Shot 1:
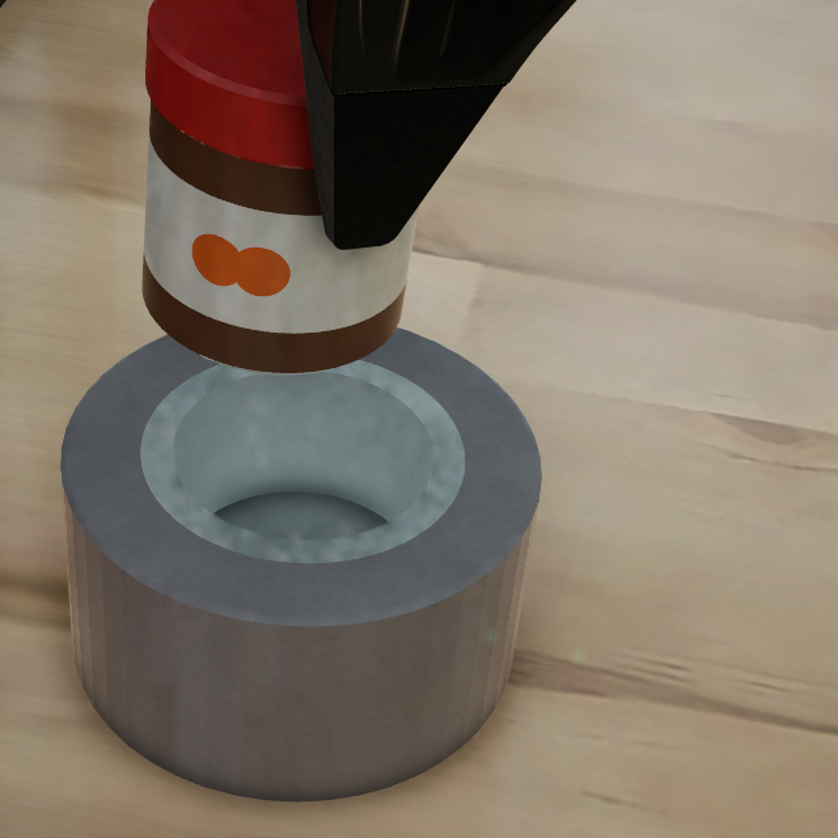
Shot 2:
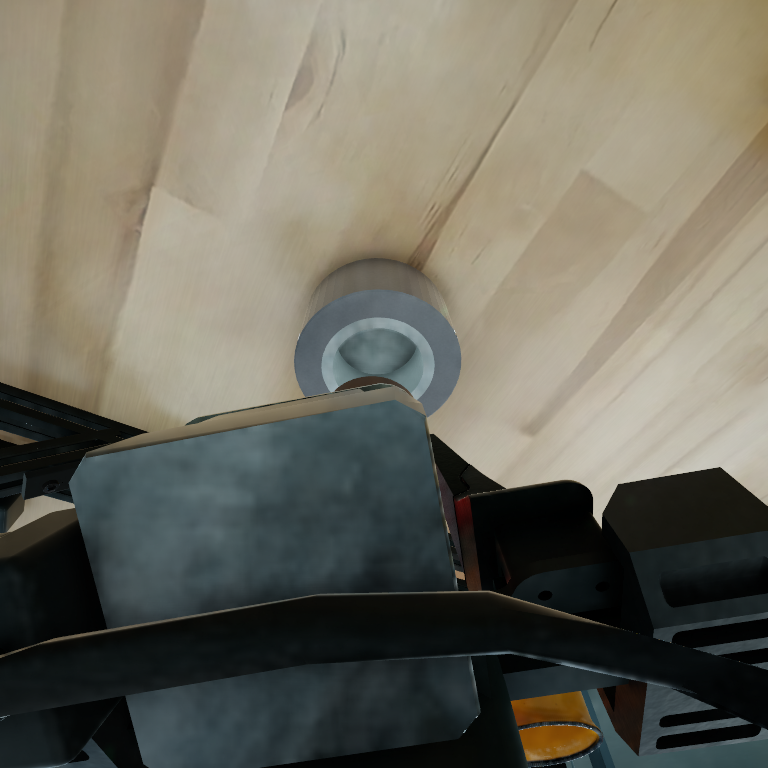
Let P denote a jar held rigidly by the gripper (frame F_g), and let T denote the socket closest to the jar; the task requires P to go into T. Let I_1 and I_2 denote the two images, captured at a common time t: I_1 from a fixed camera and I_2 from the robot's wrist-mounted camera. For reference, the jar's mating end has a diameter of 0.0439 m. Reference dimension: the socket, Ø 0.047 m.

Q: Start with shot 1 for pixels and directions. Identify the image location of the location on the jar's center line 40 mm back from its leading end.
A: [294, 94]
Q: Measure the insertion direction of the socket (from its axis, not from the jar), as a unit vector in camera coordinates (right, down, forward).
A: [-0.08, 0.77, 0.63]
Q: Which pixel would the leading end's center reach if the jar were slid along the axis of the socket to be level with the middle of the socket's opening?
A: [267, 441]
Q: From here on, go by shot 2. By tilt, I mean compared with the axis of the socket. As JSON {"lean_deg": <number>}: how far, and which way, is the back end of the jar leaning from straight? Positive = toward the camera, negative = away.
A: {"lean_deg": 3}
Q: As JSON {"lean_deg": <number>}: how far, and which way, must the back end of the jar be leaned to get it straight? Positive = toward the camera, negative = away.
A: {"lean_deg": -3}
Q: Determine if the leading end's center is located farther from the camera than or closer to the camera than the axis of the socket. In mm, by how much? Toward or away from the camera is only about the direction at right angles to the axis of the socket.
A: farther, 5.7 mm
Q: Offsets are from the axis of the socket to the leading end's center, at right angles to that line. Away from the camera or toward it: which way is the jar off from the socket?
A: away
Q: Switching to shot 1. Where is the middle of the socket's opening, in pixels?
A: [304, 450]
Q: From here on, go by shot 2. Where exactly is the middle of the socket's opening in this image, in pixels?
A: [378, 368]
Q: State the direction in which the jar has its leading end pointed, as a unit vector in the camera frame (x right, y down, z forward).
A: [-0.04, -0.51, 0.86]
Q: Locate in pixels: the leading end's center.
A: [371, 414]
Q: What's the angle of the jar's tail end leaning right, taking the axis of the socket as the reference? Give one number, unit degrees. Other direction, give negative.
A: 1
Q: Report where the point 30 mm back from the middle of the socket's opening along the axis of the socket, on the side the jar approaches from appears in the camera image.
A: [379, 403]
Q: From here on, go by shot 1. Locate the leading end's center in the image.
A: [272, 302]
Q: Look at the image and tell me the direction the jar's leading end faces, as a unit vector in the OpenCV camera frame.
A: [-0.14, 0.77, 0.63]
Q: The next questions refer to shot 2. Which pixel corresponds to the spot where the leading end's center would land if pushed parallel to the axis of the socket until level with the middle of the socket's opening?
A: [370, 378]
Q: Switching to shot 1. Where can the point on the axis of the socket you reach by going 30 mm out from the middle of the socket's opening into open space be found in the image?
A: [310, 315]
